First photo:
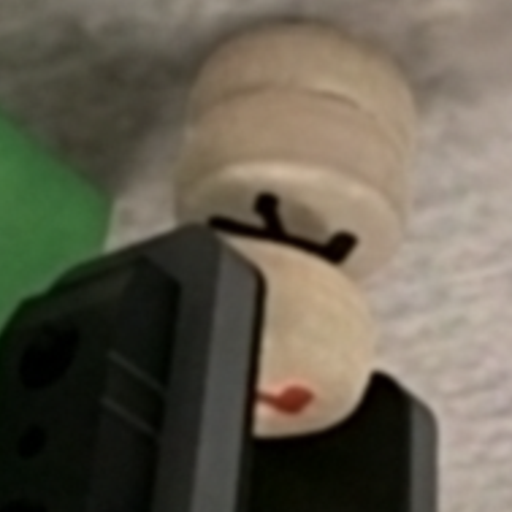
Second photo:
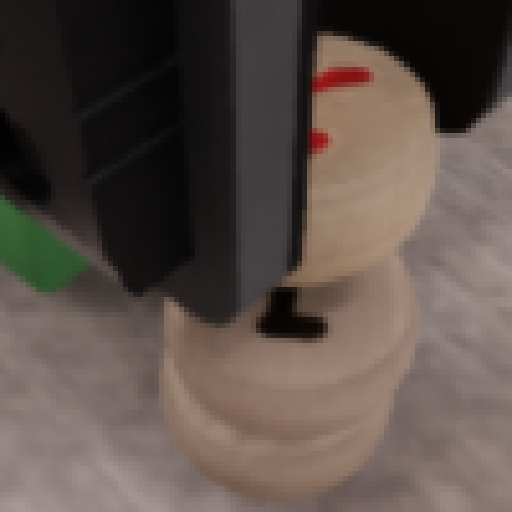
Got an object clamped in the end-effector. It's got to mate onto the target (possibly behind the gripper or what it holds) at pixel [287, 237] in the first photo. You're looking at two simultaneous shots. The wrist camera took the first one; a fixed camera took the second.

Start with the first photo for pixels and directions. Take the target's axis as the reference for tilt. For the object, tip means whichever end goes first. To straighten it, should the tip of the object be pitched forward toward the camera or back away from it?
The tip should be pitched back away from the camera.

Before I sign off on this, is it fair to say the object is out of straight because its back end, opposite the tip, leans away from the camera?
Yes

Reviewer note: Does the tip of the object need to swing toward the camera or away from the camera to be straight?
The tip needs to swing 2.6° away from the camera.

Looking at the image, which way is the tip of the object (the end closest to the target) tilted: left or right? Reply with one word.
right

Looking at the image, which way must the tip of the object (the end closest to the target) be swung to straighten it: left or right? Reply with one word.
left

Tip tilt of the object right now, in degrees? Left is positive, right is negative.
-2.8°

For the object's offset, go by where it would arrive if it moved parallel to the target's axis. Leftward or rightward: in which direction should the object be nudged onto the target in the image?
Rightward
